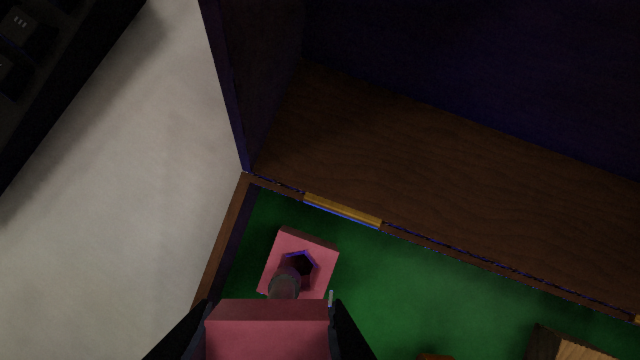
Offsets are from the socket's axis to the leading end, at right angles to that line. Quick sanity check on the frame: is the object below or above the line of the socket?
Below
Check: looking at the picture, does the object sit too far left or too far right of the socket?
Too far left
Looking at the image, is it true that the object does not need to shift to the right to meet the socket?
No
